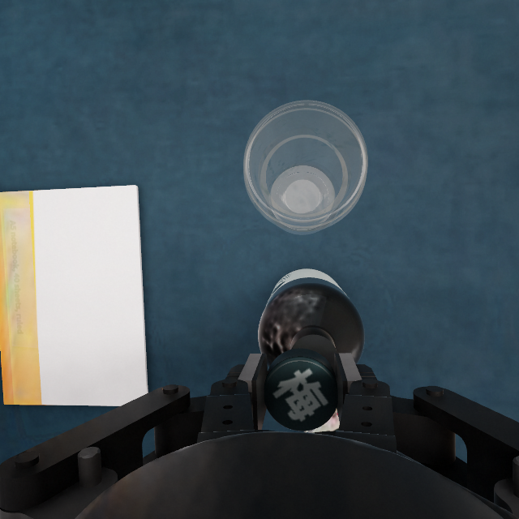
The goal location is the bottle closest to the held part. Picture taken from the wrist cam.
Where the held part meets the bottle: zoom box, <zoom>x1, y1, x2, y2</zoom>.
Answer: <zoom>210, 280, 360, 430</zoom>
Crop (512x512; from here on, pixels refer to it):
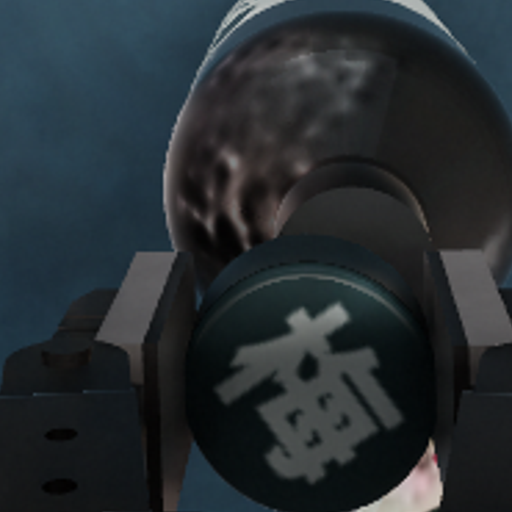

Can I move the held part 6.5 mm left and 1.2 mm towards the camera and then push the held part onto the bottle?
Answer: Not yet. That move goes the wrong way. Shift the held part 6.5 mm right and 1.2 mm towards the camera. Then push it straight on.
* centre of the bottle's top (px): (353, 268)
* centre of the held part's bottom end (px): (310, 351)
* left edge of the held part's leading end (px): (191, 355)
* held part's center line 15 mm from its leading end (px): (309, 392)
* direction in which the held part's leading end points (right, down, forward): [0.10, -0.03, 0.99]
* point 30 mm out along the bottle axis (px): (361, 333)
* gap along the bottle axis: 32.6 mm
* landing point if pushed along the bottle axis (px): (309, 278)
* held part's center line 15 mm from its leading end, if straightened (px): (311, 394)
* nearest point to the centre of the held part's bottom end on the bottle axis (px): (362, 340)
